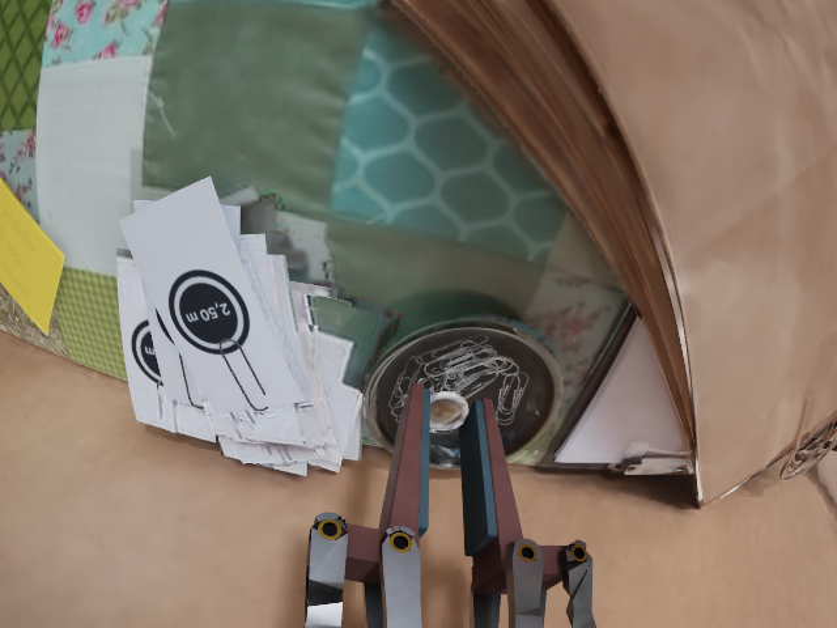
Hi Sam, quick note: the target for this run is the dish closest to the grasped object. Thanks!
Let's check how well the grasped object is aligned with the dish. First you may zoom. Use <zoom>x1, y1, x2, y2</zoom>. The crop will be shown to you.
<zoom>230, 138, 720, 628</zoom>
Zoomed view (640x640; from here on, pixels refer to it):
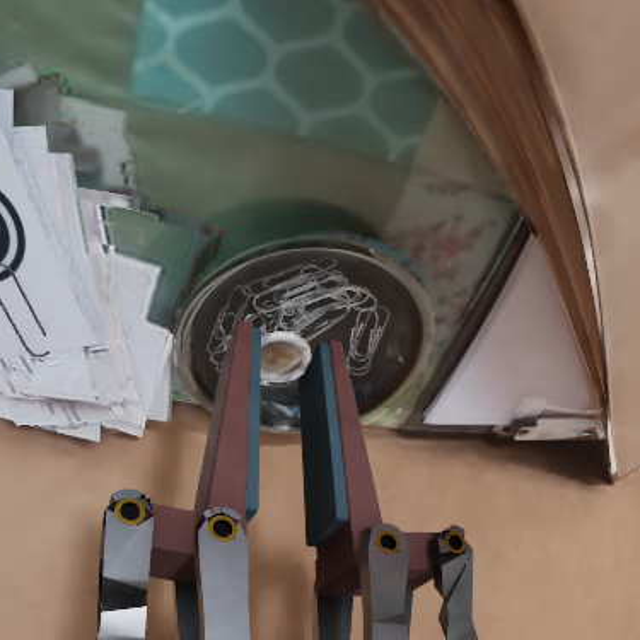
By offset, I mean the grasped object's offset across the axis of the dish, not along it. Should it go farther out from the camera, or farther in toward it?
Farther out from the camera, 10.0 mm.
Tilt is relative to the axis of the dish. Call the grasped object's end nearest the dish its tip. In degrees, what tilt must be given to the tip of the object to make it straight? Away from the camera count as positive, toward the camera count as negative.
-4°
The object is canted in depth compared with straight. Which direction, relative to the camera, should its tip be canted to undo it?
Toward the camera
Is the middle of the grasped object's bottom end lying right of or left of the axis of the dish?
left
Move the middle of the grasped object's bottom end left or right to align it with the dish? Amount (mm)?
right, 9.0 mm
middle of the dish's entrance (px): (307,356)
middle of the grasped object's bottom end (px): (279,356)
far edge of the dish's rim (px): (313,429)
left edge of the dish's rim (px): (182,369)
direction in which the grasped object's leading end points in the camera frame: [0.01, -0.45, 0.89]
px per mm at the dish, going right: 2.9
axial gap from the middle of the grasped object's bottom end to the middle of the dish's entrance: 8.3 mm
